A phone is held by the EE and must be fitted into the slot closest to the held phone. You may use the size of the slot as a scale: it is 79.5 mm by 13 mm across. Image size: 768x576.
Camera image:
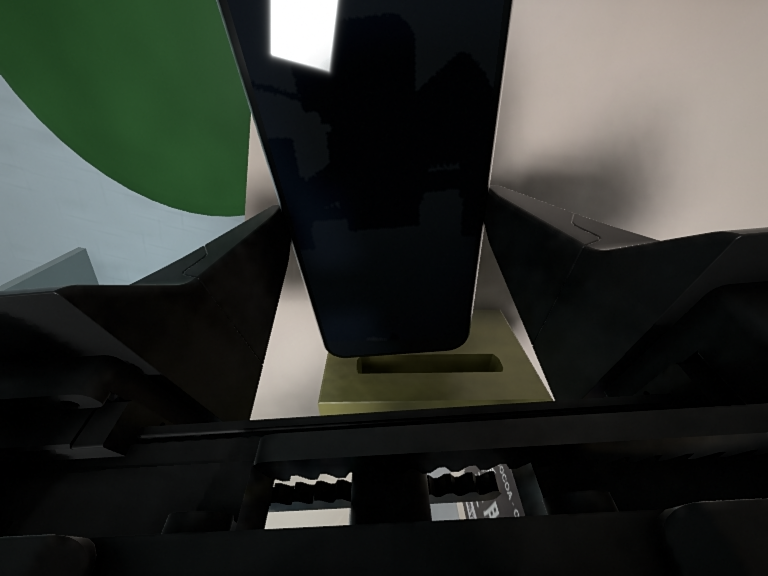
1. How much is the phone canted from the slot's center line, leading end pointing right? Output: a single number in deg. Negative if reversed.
4.6
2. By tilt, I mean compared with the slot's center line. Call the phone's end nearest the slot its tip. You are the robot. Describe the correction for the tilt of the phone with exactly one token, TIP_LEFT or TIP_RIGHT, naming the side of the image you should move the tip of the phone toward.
TIP_LEFT
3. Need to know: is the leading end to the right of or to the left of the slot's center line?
Left
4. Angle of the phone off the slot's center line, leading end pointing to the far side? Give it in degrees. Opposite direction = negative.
3.3
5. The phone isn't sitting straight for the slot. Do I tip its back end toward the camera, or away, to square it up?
Away
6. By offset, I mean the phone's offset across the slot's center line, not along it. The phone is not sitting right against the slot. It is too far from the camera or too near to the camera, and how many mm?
Too near to the camera, by 3.2 mm.
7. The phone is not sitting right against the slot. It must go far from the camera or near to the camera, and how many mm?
Far from the camera, by 3.2 mm.
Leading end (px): [396, 351]
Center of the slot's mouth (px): [429, 363]
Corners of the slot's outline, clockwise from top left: [357, 355], [496, 353], [505, 371], [355, 373]
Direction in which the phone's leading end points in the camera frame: [0.08, 0.80, 0.59]
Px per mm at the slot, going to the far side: 1.4
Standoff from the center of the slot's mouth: 0.0098 m
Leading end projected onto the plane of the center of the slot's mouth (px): [396, 363]
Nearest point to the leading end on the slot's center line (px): [430, 350]
